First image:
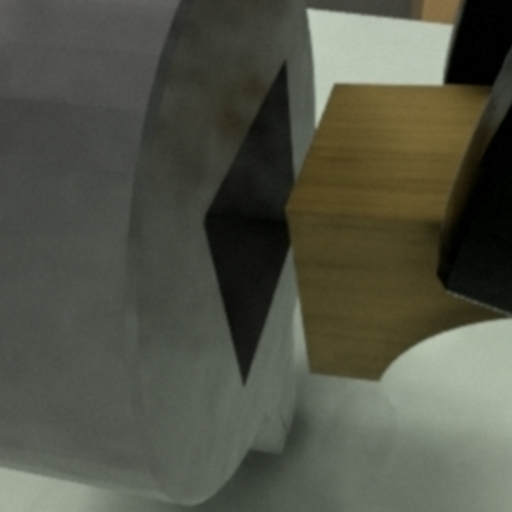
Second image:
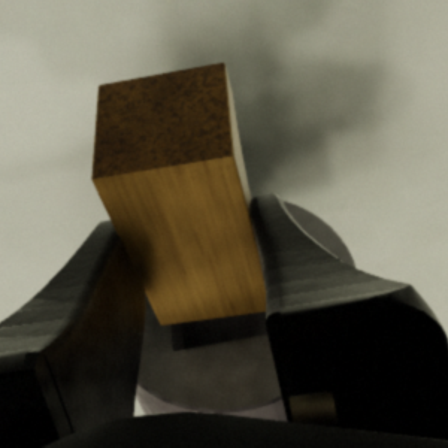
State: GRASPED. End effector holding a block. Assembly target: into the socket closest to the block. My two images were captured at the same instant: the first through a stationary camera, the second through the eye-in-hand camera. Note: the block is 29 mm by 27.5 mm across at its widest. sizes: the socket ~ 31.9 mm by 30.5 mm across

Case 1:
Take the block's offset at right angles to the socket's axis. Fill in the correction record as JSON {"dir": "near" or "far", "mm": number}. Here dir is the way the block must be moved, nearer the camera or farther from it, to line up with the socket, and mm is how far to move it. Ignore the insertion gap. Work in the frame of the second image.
{"dir": "near", "mm": 1.9}

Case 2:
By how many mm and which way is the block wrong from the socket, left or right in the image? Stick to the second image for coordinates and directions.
2.2 mm left

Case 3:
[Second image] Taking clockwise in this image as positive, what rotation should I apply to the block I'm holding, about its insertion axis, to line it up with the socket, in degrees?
-4°

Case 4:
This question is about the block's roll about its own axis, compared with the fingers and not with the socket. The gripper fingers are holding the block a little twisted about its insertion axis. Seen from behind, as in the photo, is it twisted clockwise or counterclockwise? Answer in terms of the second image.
Clockwise

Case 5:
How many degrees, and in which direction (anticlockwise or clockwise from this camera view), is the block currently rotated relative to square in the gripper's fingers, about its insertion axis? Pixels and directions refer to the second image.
2°, clockwise

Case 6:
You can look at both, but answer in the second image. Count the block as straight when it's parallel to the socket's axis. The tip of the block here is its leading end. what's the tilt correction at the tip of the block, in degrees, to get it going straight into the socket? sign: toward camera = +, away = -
+4°

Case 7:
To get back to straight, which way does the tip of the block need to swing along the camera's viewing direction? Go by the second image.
Toward the camera
